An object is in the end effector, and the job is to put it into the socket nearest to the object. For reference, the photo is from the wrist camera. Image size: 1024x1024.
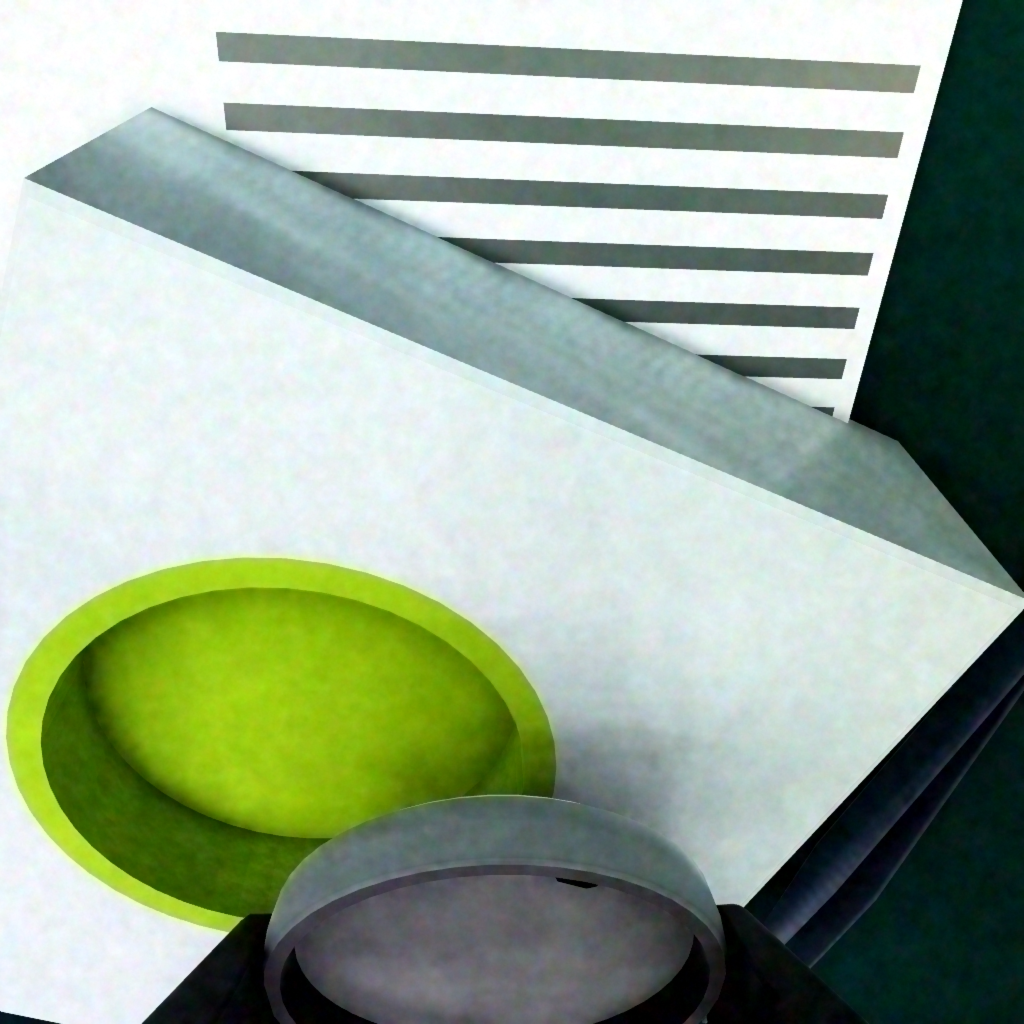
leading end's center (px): [494, 910]
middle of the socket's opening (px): [288, 777]
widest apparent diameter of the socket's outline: 485 px
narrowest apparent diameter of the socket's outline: 332 px
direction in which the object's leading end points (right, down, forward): [-0.03, -0.61, 0.79]
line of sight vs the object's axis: 61 deg
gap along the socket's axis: 10.9 mm
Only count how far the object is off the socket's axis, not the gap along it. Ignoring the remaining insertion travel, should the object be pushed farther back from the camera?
No.
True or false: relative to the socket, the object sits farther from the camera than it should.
True
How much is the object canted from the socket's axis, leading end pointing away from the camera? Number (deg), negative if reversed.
-6
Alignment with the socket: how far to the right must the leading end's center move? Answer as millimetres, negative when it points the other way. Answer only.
-24.3
